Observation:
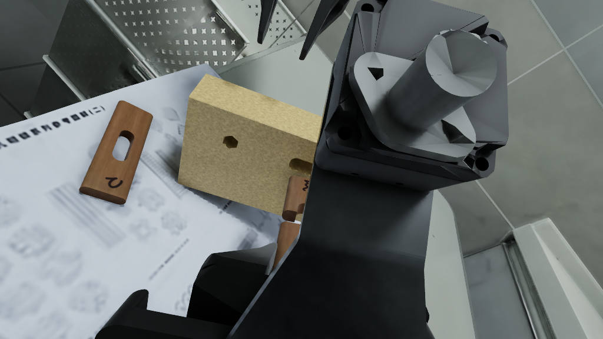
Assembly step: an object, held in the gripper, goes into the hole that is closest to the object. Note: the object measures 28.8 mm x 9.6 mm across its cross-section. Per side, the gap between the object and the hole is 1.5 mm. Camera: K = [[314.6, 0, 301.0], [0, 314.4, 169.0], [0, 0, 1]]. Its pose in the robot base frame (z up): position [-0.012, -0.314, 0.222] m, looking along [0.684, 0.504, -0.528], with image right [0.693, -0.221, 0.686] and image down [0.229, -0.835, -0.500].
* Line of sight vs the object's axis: 36°
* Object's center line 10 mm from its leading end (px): (306, 191)
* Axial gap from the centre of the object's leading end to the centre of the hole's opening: 11.4 mm

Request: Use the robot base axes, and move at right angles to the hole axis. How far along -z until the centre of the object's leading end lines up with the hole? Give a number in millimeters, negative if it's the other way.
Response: -3.5
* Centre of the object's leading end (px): (307, 183)
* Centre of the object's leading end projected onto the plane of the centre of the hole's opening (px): (308, 173)

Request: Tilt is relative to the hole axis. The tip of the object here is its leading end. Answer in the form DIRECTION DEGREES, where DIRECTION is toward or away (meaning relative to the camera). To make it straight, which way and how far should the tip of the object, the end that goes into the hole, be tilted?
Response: toward 8

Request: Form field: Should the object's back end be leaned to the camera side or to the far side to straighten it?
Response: The back end should be leaned 8° to the far side.

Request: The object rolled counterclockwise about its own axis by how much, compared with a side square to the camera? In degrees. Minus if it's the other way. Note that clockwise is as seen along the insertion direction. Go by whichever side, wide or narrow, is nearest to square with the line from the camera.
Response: -7
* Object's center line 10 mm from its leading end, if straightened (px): (306, 192)

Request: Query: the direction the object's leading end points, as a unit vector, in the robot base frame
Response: [0.50, 0.86, -0.11]
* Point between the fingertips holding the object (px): (299, 258)

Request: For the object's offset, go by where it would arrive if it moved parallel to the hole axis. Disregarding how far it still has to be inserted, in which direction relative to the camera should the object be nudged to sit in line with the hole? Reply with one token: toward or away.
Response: toward

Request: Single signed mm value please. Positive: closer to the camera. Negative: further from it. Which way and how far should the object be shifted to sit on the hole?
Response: 4.7

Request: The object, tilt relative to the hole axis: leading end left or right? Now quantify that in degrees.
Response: 0°

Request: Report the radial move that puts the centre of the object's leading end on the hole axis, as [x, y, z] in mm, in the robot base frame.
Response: [-2.8, 1.3, 3.5]

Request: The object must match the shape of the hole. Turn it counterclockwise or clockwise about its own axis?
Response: Clockwise

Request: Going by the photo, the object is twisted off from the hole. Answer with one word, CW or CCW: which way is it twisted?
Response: CCW
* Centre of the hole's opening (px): (309, 168)

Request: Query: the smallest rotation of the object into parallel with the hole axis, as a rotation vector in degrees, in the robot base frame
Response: [6, -3, 5]
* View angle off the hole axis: 41°
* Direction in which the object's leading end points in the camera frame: [0.08, -0.55, 0.83]
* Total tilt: 8°
